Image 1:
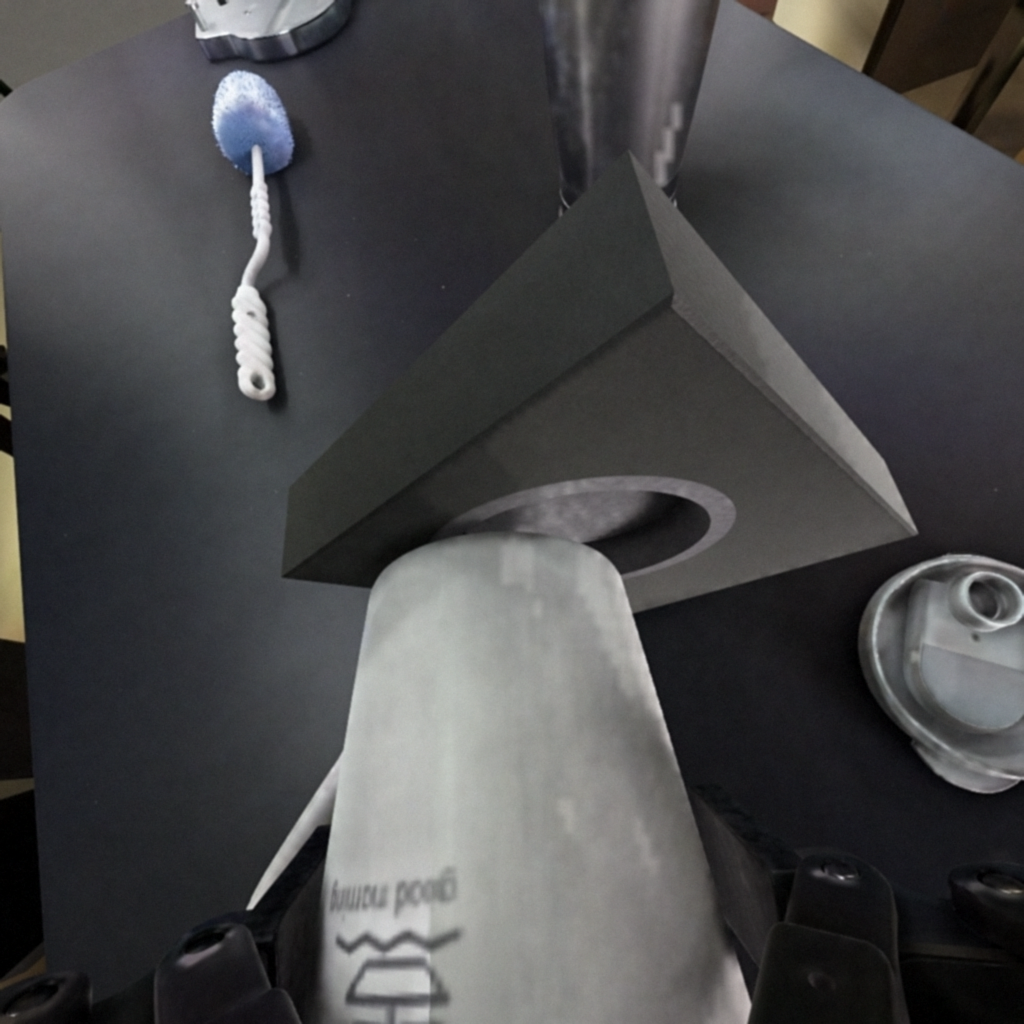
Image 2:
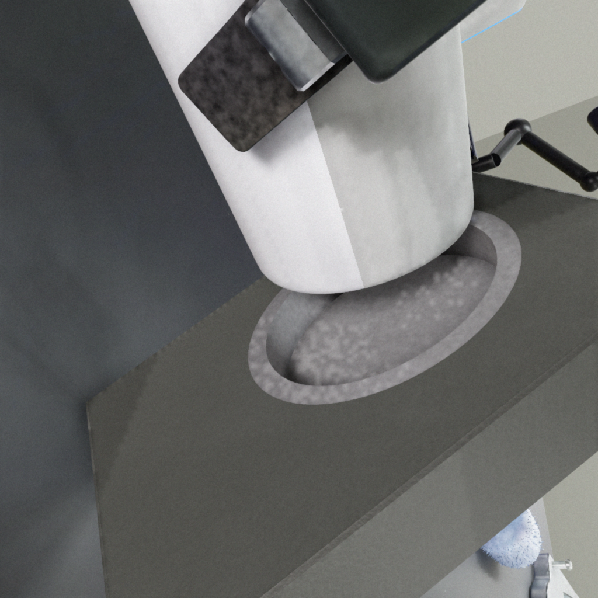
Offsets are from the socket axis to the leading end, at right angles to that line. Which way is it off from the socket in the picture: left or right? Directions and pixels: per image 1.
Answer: Left
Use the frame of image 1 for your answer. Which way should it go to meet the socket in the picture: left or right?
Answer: Right
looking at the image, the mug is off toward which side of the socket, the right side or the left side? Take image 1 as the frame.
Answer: the left side
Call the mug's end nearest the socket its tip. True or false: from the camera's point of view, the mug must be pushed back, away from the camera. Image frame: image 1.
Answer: False
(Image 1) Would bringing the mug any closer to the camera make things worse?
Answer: No
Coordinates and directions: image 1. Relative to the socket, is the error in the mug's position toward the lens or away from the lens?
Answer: Away from the lens
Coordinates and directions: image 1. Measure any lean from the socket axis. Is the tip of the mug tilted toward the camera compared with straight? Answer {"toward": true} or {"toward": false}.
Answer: {"toward": false}
